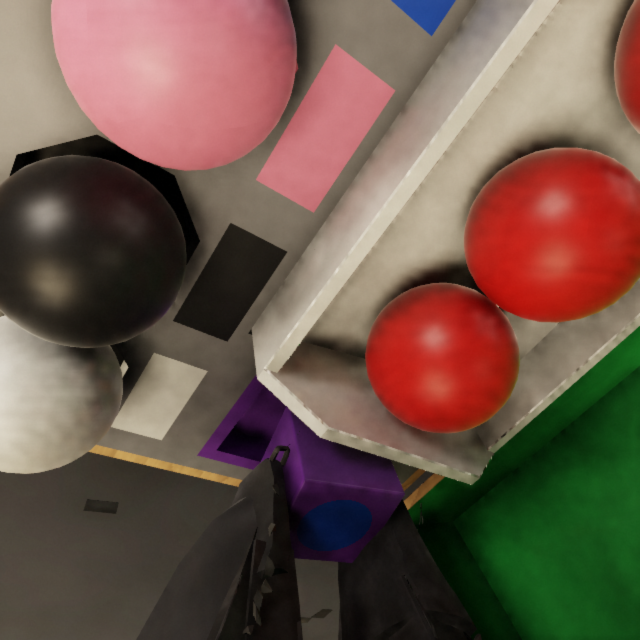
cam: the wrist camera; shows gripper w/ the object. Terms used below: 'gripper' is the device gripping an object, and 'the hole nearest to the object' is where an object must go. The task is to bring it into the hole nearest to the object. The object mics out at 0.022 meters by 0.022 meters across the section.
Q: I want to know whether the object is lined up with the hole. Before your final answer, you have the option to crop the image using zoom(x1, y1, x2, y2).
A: zoom(120, 270, 450, 600)
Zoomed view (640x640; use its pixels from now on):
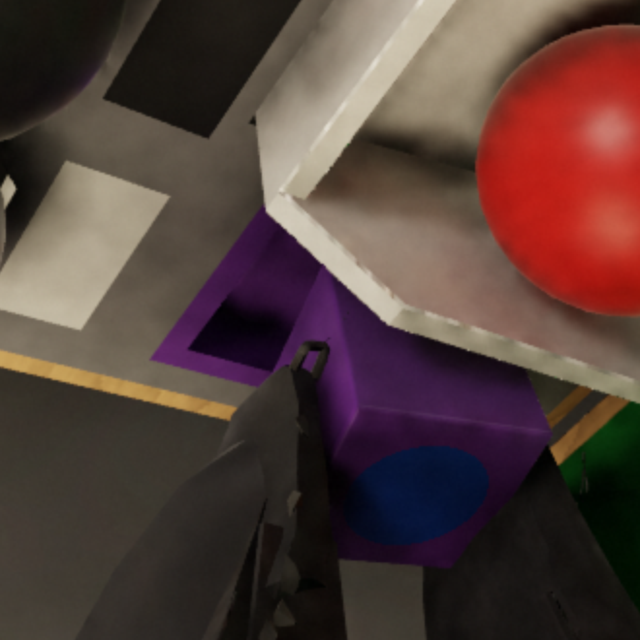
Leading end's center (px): [377, 340]
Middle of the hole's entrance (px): [319, 313]
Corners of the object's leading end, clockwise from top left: [325, 254], [495, 288], [423, 415], [261, 392]
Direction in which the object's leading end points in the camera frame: [-0.19, -0.50, 0.85]
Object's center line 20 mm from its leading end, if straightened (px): [410, 492]
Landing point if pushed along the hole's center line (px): [366, 290]
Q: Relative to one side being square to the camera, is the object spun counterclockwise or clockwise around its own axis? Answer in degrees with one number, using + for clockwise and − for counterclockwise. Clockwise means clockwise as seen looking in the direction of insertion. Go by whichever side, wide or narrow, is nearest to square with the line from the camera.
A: +33
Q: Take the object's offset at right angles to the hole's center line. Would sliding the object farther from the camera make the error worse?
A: No
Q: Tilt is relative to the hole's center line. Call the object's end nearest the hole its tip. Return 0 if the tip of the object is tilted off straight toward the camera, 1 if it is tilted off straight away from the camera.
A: 1
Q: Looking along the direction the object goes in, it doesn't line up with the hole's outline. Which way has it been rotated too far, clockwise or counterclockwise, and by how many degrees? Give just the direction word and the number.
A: counterclockwise 11
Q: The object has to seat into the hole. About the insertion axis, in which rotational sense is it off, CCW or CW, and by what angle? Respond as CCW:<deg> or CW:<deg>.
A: CCW:11
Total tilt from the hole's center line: 6 degrees
